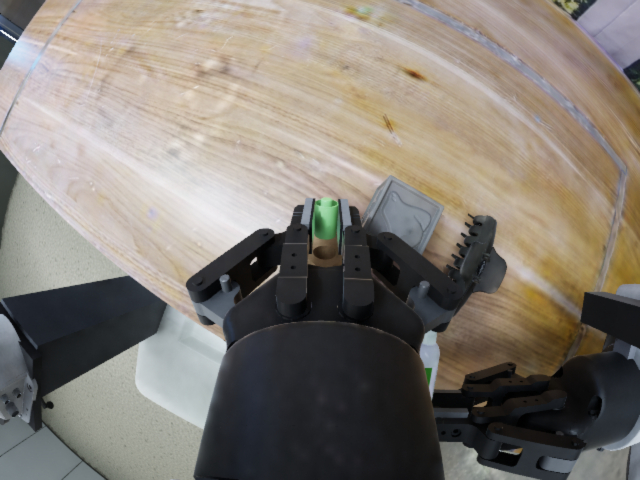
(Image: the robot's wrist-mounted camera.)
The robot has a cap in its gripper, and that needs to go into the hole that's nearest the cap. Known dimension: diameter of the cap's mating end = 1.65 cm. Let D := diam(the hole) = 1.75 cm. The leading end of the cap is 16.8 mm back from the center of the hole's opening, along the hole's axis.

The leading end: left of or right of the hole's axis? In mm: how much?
left, 0.2 mm
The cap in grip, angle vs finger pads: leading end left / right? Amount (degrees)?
0°
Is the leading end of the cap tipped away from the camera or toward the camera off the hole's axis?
toward
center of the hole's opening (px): (324, 252)
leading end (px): (325, 234)
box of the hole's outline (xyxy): [313, 245, 336, 259]
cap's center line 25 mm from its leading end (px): (326, 201)
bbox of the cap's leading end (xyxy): [314, 230, 336, 239]
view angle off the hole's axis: 53°
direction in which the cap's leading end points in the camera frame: [-0.03, 0.89, 0.46]
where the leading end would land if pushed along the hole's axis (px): (324, 253)
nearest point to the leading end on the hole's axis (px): (325, 233)
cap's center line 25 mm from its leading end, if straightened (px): (327, 203)
